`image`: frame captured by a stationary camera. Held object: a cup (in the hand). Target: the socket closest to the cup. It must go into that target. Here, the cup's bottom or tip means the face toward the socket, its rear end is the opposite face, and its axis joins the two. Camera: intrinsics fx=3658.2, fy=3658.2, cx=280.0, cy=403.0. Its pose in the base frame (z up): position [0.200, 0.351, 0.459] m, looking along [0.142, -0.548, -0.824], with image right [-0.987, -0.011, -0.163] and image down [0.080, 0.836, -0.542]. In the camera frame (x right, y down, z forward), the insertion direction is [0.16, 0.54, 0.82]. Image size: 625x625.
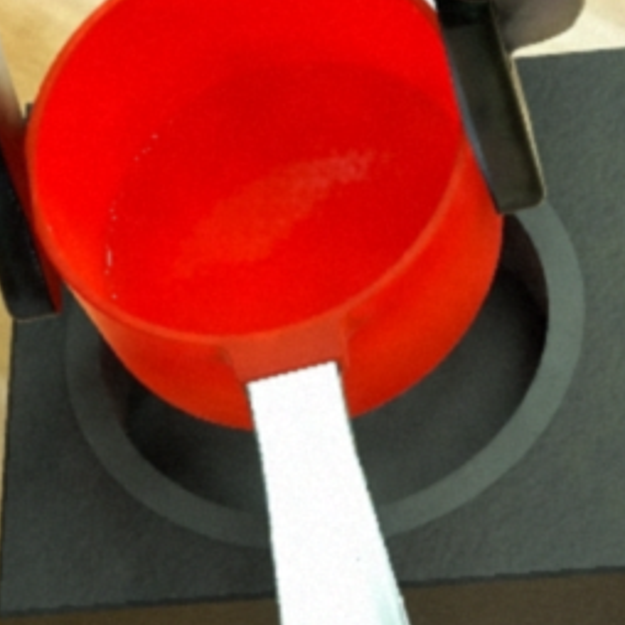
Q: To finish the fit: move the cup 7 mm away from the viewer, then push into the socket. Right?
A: No. That move goes the wrong way. Tilt the cup's rear end 5 degrees to the right and 8 degrees away from the viewer, pivoting on its bottom. Shift the cup 7 mm toward the viewer. Then push it straight in.

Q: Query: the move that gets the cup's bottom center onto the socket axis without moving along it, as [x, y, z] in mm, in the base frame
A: [-2.0, 6.7, 0.0]

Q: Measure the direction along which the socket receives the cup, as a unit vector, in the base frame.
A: [0.00, 0.00, -1.00]

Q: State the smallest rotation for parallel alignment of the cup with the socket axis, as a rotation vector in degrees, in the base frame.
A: [9, -3, 0]

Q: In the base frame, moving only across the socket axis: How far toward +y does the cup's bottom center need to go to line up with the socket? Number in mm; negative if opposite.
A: 7
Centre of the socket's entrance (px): (322, 324)
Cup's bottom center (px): (296, 243)
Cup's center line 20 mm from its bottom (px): (265, 179)
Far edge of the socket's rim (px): (274, 151)
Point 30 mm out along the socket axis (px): (288, 201)
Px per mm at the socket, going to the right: 6.9
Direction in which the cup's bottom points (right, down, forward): [0.22, 0.40, 0.89]
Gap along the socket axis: 11 mm
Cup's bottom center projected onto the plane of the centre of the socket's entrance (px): (308, 287)
